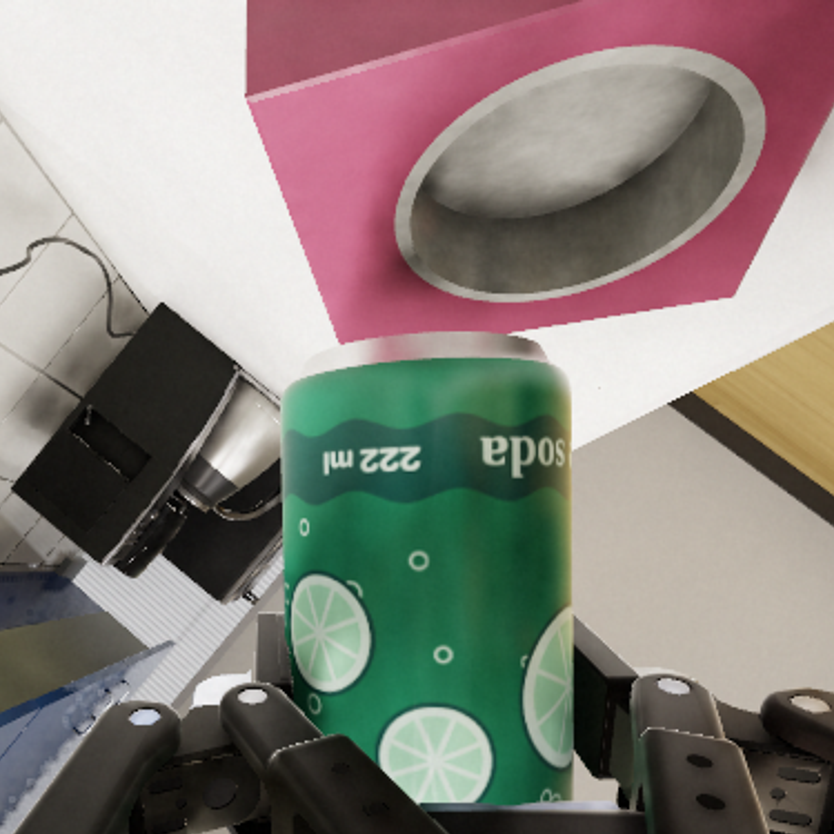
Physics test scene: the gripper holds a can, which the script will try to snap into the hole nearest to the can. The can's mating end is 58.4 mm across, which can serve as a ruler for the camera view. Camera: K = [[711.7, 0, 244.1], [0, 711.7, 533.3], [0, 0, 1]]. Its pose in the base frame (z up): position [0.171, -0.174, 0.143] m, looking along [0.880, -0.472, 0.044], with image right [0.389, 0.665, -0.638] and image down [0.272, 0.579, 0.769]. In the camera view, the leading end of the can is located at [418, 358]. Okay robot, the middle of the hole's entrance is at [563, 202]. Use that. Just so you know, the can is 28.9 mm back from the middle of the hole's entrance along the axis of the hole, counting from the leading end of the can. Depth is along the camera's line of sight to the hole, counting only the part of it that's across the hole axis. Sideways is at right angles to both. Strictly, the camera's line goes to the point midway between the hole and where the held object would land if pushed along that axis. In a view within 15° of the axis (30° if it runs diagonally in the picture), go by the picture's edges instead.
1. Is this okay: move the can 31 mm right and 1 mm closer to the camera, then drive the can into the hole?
Not yet. Tilt the can's tail end 5° right and 18° closer to the camera, pivoting on its leading end. Then make that move, and slide it straight in.
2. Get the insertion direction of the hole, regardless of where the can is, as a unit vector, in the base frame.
[0.00, -0.68, -0.73]
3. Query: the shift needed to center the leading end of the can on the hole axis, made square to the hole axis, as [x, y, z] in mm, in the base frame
[-0.7, 22.8, -21.4]
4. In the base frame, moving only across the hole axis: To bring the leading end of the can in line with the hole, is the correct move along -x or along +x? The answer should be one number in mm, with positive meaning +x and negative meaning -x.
-1
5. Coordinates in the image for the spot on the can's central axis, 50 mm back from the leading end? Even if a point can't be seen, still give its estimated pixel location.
[421, 595]
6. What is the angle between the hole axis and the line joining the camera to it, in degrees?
52°
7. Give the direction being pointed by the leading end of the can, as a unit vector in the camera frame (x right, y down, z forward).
[-0.02, -1.00, -0.03]
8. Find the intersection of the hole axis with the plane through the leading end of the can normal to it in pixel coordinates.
[581, 325]
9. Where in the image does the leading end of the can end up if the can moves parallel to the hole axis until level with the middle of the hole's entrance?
[410, 243]
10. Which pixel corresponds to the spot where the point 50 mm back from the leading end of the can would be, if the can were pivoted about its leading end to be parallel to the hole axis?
[434, 591]
